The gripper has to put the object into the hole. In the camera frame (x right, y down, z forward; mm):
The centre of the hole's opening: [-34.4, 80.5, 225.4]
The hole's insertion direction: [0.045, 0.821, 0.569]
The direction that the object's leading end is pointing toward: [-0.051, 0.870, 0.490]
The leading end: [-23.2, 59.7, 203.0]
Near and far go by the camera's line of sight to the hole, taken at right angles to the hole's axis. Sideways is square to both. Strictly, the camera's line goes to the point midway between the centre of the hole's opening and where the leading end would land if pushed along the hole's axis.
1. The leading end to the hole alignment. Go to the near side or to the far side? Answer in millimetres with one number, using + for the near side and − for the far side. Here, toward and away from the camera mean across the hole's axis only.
-10

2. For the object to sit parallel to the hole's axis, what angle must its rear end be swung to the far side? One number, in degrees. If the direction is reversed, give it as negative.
-3.8

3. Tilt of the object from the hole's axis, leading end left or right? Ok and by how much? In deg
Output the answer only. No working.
6.7° left

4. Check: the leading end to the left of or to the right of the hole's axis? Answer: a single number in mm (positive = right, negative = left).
10
